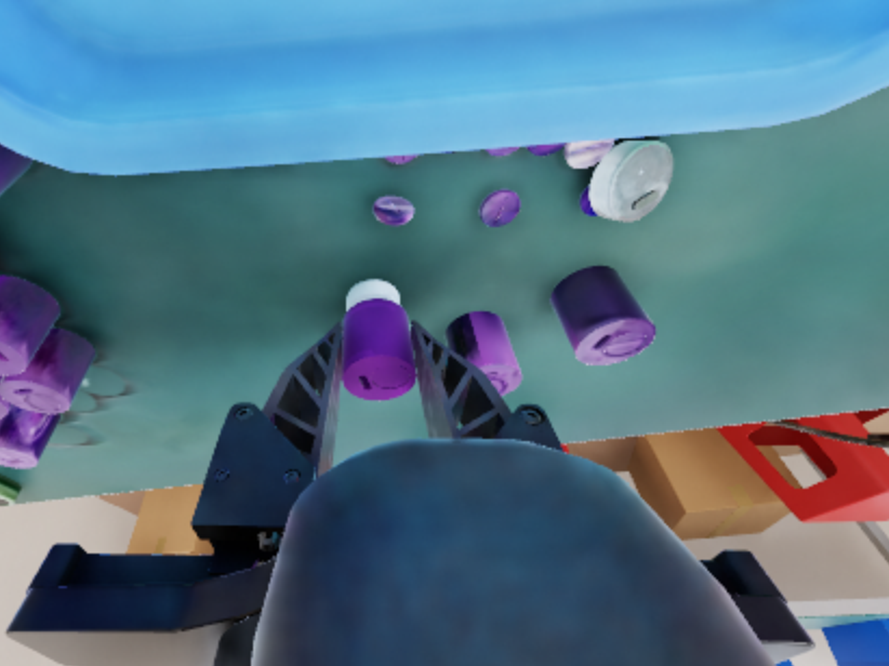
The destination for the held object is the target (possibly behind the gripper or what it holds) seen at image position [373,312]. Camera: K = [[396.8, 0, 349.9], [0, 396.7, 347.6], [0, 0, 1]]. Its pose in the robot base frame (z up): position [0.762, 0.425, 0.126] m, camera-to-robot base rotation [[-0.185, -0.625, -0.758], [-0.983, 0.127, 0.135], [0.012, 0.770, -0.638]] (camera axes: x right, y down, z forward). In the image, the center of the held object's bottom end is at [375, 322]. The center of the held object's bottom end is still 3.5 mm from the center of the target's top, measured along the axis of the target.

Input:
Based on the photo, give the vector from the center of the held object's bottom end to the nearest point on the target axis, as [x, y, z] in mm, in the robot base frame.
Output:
[2.5, 0.2, 0.0]
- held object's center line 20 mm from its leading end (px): [378, 359]
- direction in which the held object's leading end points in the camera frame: [-0.01, -0.74, 0.67]
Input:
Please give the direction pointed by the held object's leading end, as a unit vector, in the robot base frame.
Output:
[-0.04, 0.00, -1.00]
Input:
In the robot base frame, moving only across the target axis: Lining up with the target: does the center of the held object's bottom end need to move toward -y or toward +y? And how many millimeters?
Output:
0 mm
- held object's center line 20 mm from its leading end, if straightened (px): [378, 360]
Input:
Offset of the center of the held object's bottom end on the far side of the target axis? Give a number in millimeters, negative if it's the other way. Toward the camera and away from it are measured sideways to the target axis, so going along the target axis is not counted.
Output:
+2
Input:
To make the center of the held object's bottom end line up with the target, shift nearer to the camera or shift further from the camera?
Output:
nearer
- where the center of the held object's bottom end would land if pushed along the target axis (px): [375, 316]
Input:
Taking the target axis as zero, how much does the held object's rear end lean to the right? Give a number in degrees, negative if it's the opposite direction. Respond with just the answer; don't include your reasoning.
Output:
0
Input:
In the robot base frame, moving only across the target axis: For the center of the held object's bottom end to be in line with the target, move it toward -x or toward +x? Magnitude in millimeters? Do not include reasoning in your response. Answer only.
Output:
2 mm +x
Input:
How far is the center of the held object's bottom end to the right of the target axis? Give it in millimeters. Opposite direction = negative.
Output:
0
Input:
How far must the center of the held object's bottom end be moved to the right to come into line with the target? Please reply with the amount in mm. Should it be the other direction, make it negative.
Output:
0
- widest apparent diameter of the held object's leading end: 65 px
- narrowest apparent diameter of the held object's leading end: 47 px
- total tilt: 2 deg
